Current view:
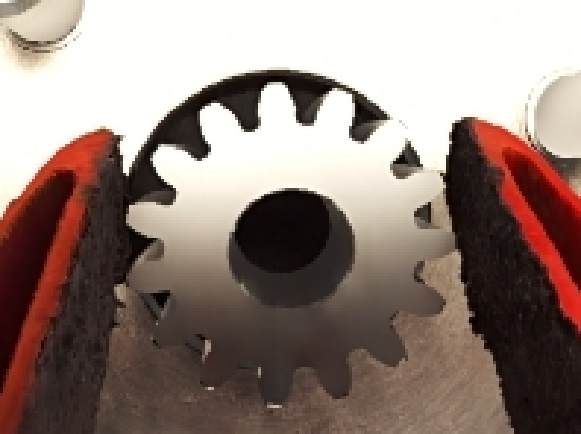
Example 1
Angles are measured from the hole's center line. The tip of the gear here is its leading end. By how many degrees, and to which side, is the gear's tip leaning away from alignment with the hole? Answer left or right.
2 degrees, right
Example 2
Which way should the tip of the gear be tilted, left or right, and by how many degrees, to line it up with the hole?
Left, 2 degrees
